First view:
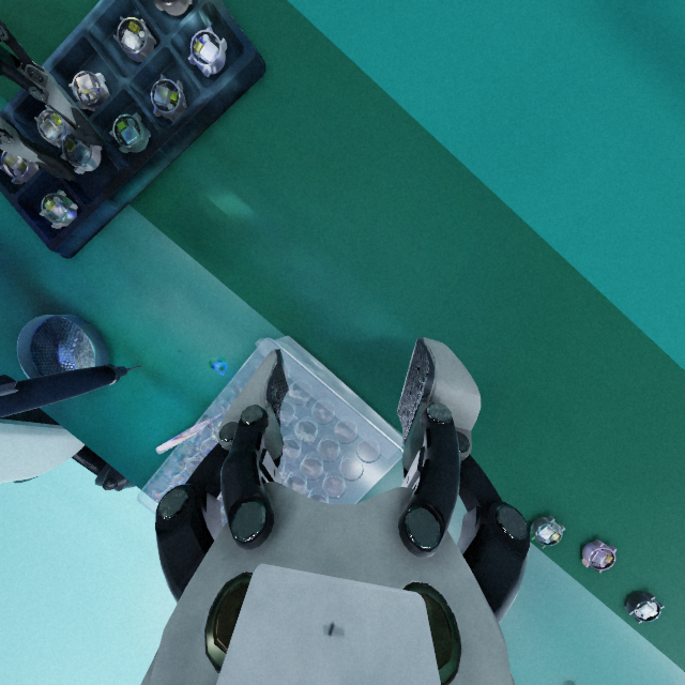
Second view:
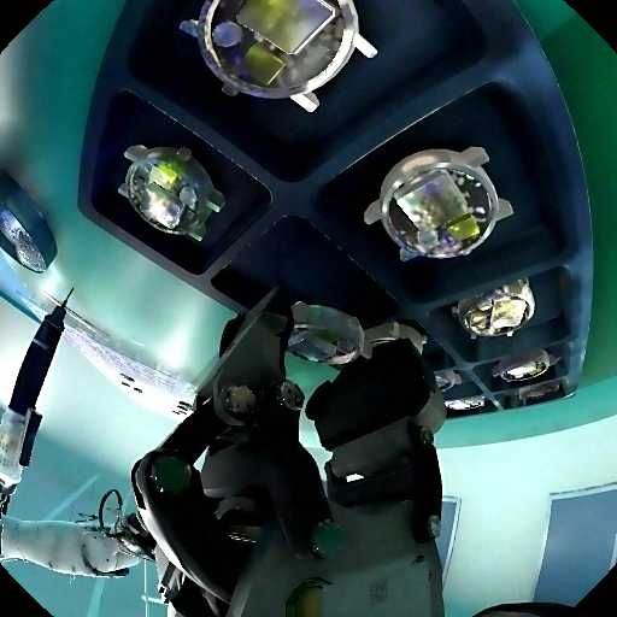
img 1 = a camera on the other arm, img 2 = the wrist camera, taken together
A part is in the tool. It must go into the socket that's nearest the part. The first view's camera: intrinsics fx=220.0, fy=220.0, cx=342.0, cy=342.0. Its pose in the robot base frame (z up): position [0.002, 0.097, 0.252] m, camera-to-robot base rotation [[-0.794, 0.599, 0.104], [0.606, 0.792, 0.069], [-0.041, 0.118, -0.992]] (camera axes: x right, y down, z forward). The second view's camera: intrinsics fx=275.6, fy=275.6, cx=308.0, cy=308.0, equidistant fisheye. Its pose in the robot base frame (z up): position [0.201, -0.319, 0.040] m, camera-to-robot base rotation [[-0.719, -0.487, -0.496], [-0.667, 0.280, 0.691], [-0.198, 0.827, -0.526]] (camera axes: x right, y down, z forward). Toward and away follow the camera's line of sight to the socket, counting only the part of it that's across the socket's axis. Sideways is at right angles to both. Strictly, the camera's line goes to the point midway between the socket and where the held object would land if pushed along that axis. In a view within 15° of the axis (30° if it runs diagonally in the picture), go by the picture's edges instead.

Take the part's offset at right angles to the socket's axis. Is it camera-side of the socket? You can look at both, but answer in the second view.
No.

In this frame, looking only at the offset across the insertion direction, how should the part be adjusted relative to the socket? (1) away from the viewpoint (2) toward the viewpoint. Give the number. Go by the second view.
2
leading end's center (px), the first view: [87, 155]
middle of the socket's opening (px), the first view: [85, 167]
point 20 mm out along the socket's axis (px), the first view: [64, 155]
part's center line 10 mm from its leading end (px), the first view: [76, 148]
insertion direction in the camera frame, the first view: [0.04, -0.12, 0.99]
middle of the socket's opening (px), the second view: [300, 295]
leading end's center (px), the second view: [322, 327]
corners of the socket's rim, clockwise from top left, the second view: [207, 283], [293, 209], [405, 310], [304, 341]
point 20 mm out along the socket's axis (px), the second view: [289, 338]
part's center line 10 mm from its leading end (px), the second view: [317, 347]
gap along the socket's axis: 7.2 mm
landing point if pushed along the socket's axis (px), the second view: [324, 313]
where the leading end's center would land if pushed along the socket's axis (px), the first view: [94, 159]

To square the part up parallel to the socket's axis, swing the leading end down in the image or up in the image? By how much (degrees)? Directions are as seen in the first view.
0°
